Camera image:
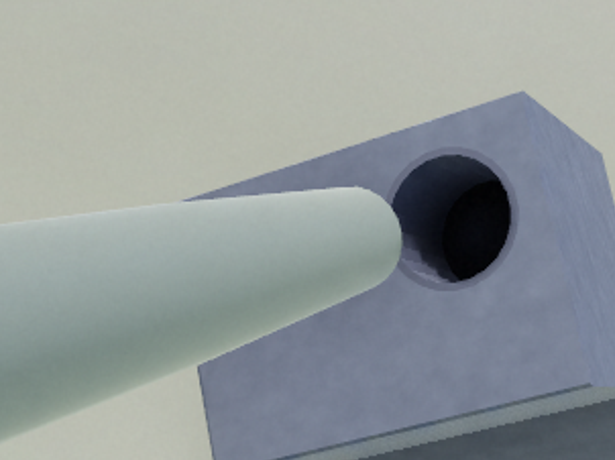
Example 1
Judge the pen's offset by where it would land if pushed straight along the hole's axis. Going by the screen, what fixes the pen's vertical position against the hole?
Bring it higher
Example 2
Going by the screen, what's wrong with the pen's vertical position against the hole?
It's low
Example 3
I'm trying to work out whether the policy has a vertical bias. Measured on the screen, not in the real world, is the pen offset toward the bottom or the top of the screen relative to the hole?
Bottom
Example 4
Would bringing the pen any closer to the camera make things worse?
Yes
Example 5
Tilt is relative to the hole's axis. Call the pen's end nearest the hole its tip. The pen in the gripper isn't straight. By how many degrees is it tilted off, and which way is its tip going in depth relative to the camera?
5°, tip away from the camera
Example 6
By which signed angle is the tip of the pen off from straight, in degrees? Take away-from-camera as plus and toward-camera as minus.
+5°
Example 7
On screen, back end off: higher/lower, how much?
Lower, 11°
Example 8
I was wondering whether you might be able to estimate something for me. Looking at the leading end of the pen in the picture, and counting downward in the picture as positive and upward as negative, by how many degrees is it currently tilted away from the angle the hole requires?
-11°
